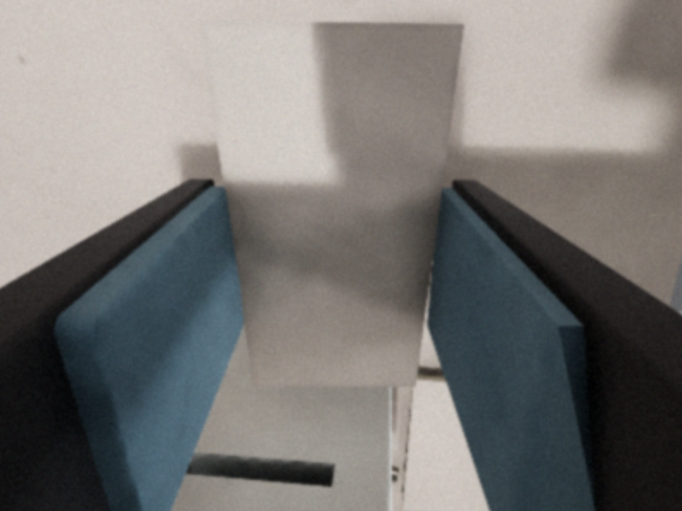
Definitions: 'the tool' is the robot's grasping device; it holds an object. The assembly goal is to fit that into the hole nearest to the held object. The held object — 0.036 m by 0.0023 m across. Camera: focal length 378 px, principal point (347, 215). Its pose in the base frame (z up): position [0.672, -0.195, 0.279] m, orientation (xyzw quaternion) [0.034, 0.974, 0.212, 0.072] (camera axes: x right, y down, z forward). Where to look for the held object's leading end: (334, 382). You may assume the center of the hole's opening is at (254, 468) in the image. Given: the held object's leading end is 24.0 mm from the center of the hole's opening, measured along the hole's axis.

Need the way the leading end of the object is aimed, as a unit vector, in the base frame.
[0.11, 0.99, -0.03]
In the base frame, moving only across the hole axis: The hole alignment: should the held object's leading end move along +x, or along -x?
+x
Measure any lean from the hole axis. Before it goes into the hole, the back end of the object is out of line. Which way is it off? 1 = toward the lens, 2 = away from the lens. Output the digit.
1
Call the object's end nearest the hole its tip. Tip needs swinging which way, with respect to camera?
Toward the camera.
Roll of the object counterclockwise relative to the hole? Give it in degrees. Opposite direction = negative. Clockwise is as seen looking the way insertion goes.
+7
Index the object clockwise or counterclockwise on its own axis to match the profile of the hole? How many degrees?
7° clockwise
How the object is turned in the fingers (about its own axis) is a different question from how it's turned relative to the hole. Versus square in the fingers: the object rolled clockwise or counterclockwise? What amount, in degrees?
0°
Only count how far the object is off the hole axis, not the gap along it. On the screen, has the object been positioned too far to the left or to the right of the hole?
It has been positioned too far to the right.
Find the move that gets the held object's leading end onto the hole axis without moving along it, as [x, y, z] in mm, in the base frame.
[20.5, -1.0, 6.0]
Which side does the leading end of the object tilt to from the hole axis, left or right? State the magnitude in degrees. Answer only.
3° left
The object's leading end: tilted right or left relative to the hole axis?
left
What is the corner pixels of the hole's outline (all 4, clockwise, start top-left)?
(184, 451), (335, 463), (331, 486), (173, 472)
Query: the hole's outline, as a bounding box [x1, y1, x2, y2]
[173, 451, 335, 486]
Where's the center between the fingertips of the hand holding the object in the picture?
(333, 259)
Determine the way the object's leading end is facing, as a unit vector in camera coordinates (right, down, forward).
[-0.01, 0.89, 0.45]
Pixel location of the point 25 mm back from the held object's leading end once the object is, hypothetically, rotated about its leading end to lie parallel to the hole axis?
(326, 290)
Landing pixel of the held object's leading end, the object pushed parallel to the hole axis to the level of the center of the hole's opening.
(341, 451)
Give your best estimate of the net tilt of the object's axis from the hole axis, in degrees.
4
